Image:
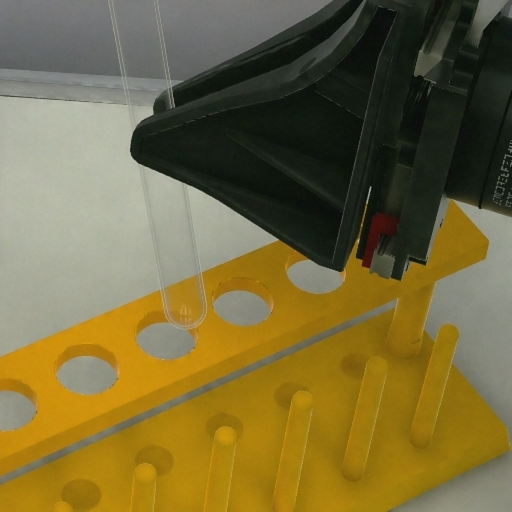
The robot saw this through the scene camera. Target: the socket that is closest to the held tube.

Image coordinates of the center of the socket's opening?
(166, 334)

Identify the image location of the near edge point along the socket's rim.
(163, 358)

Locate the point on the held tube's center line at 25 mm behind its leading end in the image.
(178, 268)

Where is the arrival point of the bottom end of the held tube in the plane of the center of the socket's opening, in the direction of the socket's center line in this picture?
(186, 342)

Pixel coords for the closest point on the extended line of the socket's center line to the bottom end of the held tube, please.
(168, 316)

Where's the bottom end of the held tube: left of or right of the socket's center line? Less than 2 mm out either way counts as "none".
right

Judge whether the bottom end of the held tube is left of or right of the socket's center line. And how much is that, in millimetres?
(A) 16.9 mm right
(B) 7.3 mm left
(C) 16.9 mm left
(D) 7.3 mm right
D

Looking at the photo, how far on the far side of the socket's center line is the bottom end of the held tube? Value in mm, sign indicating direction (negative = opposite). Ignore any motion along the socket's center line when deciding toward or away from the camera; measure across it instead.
-2.7

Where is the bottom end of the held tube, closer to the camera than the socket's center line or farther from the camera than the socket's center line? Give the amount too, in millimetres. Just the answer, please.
2.7 mm closer

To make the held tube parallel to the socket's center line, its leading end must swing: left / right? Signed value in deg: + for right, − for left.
-12

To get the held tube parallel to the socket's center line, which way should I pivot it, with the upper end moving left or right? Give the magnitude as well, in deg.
12 degrees right

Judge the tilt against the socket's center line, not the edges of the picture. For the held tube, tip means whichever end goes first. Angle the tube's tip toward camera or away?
away

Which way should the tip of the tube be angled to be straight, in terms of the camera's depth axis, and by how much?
Away from the camera, 11°

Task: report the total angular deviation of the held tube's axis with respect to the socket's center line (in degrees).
17
